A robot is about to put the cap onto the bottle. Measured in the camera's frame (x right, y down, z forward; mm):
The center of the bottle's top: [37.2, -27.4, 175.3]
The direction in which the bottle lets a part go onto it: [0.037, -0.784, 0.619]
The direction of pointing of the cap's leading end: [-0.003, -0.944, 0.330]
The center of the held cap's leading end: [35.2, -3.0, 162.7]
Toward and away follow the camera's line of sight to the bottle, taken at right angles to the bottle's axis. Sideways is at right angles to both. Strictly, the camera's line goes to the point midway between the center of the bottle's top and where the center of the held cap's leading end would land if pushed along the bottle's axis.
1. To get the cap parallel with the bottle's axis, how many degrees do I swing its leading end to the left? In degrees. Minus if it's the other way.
+3

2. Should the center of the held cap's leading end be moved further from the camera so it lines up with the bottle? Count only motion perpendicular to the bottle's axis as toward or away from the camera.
No

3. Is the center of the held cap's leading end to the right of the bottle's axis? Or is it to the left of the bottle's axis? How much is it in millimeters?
2.3 mm left

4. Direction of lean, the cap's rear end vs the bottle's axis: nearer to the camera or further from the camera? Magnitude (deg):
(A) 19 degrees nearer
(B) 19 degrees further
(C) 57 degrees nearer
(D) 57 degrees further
B
